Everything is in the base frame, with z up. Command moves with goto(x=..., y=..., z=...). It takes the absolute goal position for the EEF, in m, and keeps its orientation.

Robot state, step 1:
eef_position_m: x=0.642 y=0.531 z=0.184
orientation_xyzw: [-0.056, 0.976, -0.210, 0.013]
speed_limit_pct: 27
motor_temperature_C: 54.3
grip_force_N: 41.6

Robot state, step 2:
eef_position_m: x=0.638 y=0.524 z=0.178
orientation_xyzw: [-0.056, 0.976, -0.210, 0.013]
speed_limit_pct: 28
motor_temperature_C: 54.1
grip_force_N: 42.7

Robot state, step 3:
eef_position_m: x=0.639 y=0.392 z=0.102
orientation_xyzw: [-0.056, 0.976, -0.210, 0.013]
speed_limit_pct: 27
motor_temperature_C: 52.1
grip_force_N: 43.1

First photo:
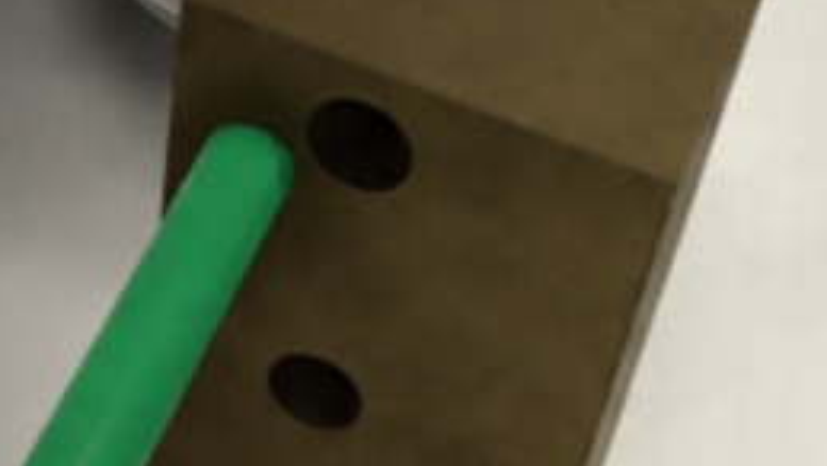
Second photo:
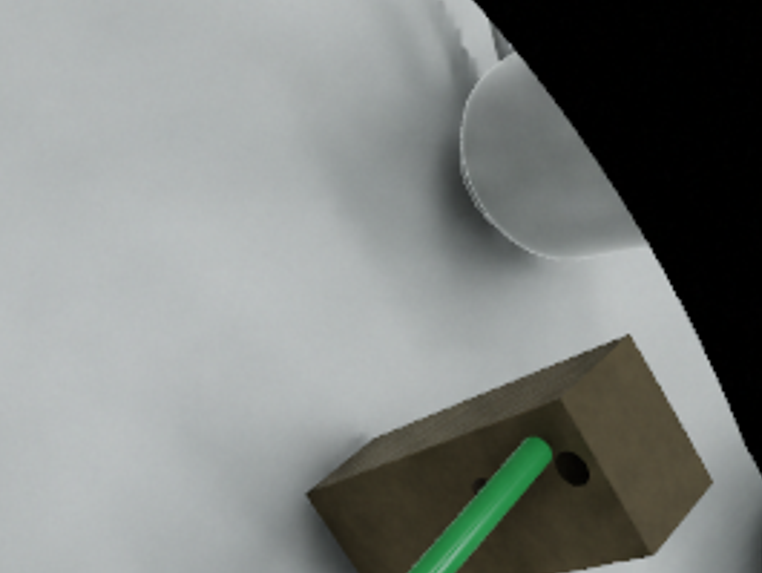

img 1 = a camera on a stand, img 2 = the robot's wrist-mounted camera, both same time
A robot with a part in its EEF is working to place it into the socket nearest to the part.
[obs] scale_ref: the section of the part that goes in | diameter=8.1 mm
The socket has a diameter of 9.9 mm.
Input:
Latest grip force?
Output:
43.1 N

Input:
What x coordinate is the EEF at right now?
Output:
0.639

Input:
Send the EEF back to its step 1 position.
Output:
goto(x=0.642, y=0.531, z=0.184)
